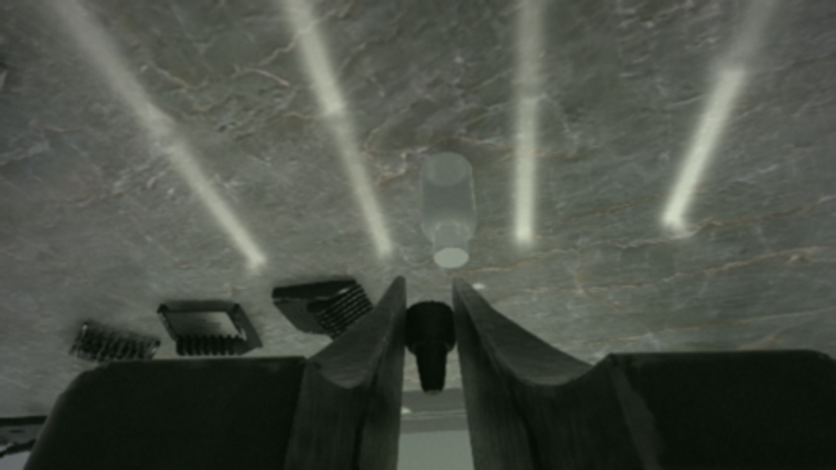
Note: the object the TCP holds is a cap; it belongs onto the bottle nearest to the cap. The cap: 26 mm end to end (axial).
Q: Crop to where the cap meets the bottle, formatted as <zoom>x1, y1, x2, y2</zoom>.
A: <zoom>320, 200, 560, 440</zoom>
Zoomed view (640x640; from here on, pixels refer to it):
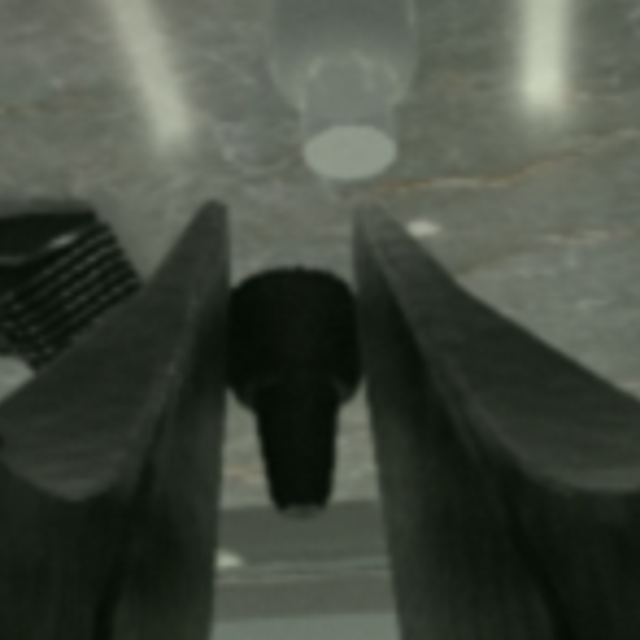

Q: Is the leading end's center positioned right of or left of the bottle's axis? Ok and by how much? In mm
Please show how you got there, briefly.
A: Leading end at (290, 299), bottle at (349, 153)
Gap along the axis ≈ 18.9 mm
Pushed straight on, it lands at (287, 169)
Its miss has a component of 62.6 px left
Scale that way ≈ 7.87 px/mm
Offset = 62.6 / 7.87 = 8.0 mm
Final answer: left, 8.0 mm

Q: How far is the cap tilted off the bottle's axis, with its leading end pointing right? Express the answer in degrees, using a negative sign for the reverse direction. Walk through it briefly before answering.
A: Leading end at (290, 299)
20 mm back along its center line: (299, 462)
If it were straight, that would be at (293, 463)
The difference has a component of 5.4 px right
At about 9.24 px/mm, that's 5.4 / 9.24 = 0.6 mm
Its rear end leans asin(0.6 / 20) = 2° that way, so its leading end points left
Final answer: -2

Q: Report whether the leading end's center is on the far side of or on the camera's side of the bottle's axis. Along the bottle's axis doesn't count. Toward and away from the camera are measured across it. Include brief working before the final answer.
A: Leading end at (290, 299), bottle at (349, 153)
Gap along the axis ≈ 18.9 mm
Pushed straight on, it lands at (287, 169)
Its miss has a component of 13.6 px away from the camera
Scale that way ≈ 4.55 px/mm
Offset = 13.6 / 4.55 = 3.0 mm
Final answer: far side

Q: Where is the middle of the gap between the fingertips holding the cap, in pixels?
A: (286, 183)

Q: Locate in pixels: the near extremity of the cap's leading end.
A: (287, 265)

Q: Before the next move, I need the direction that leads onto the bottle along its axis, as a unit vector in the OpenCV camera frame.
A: [0.00, -0.78, 0.62]

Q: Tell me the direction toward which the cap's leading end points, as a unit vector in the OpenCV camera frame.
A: [-0.03, -0.77, 0.64]
